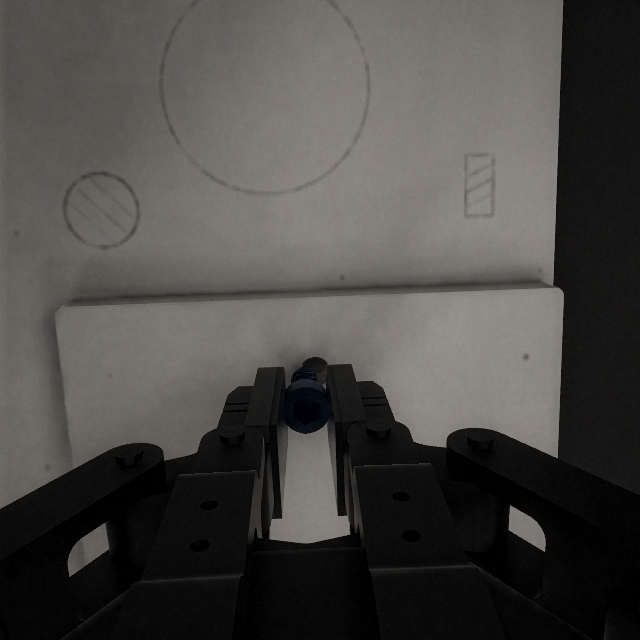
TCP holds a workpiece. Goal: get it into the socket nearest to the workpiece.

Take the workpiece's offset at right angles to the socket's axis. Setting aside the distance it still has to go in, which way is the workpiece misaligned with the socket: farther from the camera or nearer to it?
Farther

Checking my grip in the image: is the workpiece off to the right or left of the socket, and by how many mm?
Left, 3.3 mm
